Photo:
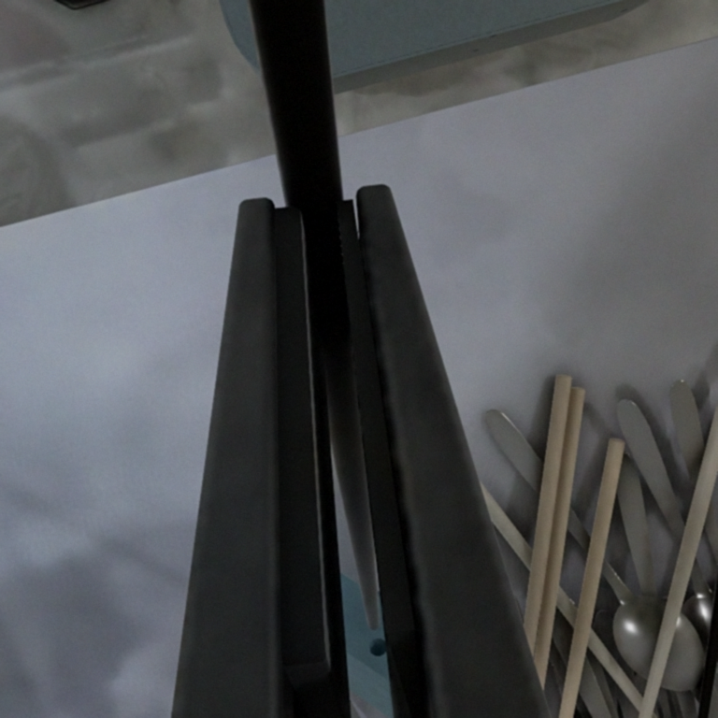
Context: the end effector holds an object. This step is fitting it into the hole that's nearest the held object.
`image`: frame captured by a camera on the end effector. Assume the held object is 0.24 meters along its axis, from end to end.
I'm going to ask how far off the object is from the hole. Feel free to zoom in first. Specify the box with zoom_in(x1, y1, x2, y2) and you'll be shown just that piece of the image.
zoom_in(330, 580, 440, 690)
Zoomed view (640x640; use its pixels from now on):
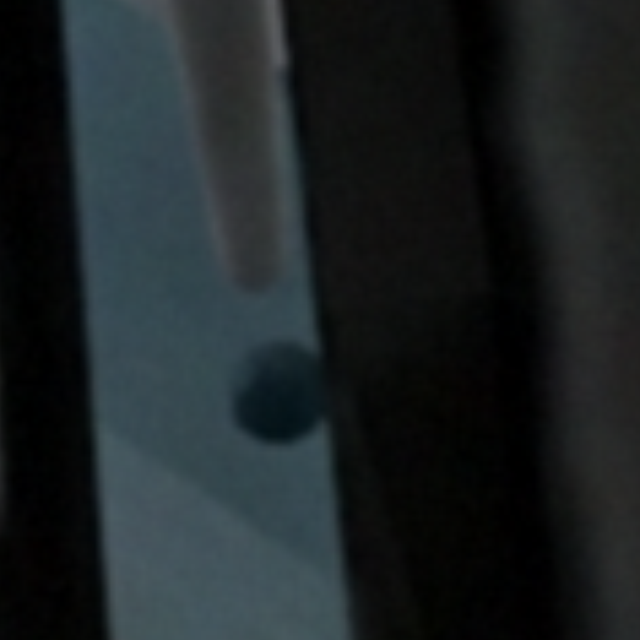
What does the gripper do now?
Swing the object's back end 13 deg to the far side, pivoting on its leading end. Then push it straight in.
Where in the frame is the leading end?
[255, 260]
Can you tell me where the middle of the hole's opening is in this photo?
[279, 392]
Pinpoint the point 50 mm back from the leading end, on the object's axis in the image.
[223, 36]
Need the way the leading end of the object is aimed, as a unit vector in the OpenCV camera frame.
[0.05, 0.57, 0.82]
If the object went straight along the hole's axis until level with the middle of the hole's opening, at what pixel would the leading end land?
[272, 394]
